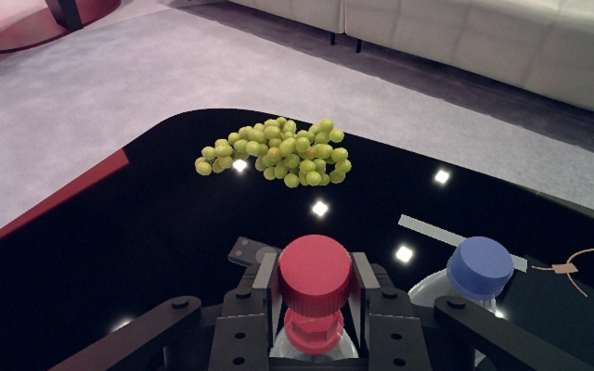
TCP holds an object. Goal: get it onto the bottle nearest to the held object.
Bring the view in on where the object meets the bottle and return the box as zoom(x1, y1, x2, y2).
zoom(240, 201, 410, 371)
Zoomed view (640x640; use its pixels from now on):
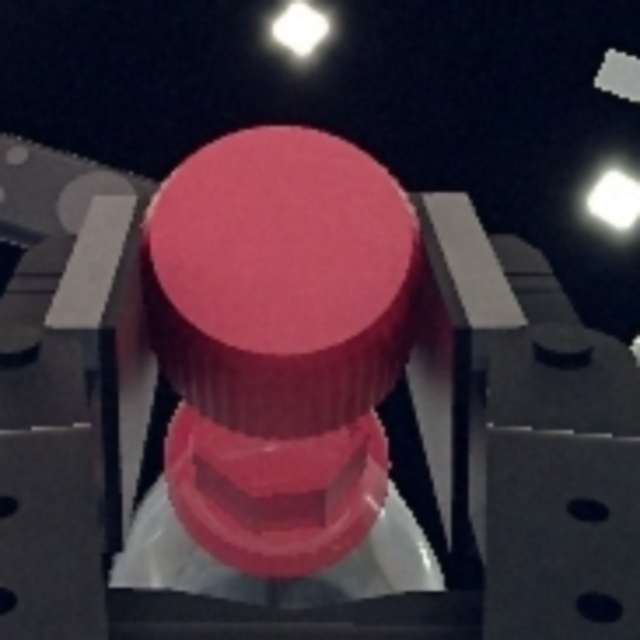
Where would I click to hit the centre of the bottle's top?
(277, 405)
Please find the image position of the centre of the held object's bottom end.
(281, 308)
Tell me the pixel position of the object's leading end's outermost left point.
(146, 305)
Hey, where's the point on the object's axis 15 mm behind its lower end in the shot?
(280, 237)
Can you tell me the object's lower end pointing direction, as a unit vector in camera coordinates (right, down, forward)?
[0.04, 0.69, 0.72]
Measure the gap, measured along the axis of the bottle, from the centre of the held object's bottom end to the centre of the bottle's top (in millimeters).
33.9 mm
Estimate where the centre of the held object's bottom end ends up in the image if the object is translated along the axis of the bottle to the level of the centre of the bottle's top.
(279, 439)
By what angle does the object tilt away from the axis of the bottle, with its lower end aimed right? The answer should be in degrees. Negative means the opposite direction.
+1
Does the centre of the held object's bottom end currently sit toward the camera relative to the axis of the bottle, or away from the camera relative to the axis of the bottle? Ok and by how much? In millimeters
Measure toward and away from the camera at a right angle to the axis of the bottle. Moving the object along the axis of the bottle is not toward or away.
toward, 4.6 mm
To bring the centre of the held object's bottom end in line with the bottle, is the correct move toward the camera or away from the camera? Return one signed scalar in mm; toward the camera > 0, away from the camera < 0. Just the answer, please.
-4.6
